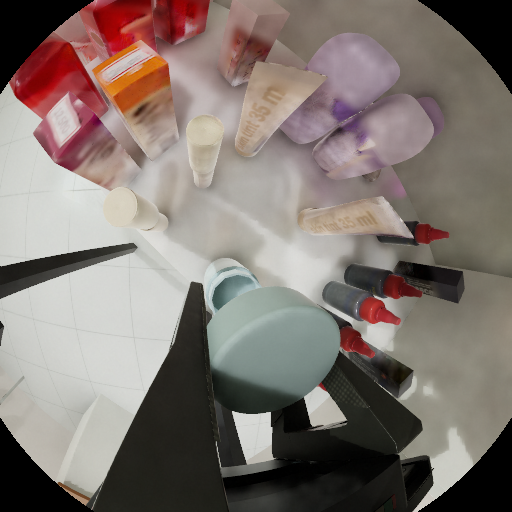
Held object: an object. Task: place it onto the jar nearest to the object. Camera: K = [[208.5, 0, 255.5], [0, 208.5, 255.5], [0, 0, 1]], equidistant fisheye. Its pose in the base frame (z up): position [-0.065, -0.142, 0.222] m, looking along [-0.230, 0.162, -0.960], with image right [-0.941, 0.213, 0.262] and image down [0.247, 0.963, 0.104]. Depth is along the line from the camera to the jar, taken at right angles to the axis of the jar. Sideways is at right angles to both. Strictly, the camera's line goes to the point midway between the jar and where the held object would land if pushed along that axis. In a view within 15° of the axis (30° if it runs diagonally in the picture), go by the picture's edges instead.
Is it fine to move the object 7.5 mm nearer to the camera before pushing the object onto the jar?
No. That move goes the wrong way. Tilt the object's rear end 9.2 deg nearer to the camera, pivoting on its leading end. Shift the object 7.5 mm further from the camera. Then slide it straight on.
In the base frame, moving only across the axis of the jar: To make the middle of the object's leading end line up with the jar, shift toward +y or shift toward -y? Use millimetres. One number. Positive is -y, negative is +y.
-7.2
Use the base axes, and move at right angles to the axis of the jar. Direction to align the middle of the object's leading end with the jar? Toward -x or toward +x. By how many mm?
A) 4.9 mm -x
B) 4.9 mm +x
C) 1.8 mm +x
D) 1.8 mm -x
D
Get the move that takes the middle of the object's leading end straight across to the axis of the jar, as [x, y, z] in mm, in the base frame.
[-1.8, 7.2, 0.0]
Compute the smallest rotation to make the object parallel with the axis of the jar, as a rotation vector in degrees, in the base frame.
[9, 3, 0]
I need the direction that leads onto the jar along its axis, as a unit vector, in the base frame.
[0.00, 0.00, -1.00]
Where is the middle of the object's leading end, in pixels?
(262, 341)
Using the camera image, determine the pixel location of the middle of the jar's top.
(237, 300)
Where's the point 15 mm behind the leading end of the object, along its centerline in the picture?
(281, 370)
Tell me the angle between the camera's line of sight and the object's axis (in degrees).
43.1 deg
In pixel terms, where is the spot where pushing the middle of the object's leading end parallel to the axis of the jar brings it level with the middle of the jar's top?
(231, 290)
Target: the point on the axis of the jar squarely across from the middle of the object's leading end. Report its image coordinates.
(271, 355)
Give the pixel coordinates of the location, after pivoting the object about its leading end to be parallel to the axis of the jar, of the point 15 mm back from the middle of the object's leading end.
(278, 365)
